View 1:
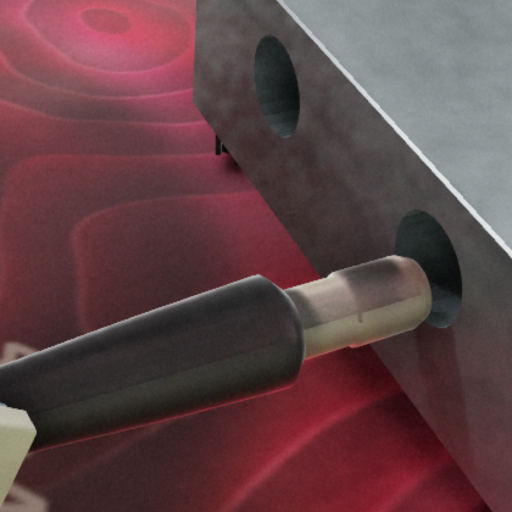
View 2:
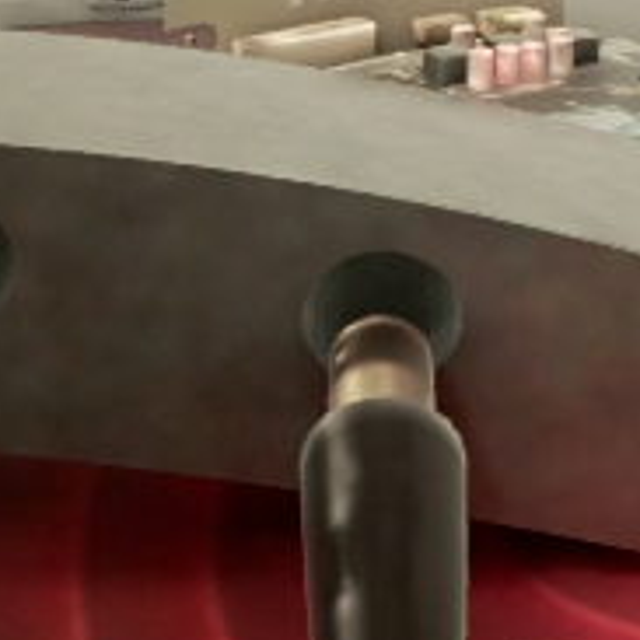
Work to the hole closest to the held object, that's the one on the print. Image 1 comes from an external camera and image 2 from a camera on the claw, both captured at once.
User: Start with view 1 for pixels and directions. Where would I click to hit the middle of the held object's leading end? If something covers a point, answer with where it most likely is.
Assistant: (414, 288)
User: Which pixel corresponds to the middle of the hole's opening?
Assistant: (427, 269)
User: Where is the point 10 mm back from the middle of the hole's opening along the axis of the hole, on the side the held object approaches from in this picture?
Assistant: (368, 285)
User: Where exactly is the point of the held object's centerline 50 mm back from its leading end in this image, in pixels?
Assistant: (85, 385)
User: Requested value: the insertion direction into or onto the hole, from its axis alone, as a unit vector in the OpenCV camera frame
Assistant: [0.88, -0.25, 0.42]
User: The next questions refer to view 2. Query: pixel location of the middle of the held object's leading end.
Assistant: (380, 350)
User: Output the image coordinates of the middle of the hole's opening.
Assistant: (382, 320)
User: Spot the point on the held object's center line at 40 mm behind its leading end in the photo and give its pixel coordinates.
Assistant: (382, 569)
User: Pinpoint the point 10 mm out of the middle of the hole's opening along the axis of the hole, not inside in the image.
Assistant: (382, 363)
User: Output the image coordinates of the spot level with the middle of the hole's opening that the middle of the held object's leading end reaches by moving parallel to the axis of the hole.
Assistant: (380, 342)
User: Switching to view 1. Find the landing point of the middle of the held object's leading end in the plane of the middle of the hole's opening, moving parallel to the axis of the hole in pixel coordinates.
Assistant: (425, 285)
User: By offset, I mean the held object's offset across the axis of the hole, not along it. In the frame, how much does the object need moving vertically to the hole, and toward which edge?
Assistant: 2.2 mm, toward the top edge
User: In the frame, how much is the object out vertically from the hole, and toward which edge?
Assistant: 2.2 mm, toward the bottom edge
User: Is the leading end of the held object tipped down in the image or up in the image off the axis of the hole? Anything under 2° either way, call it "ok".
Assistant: ok
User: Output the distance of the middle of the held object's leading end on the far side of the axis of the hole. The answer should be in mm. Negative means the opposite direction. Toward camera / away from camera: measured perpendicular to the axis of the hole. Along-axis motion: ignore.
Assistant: 1.9
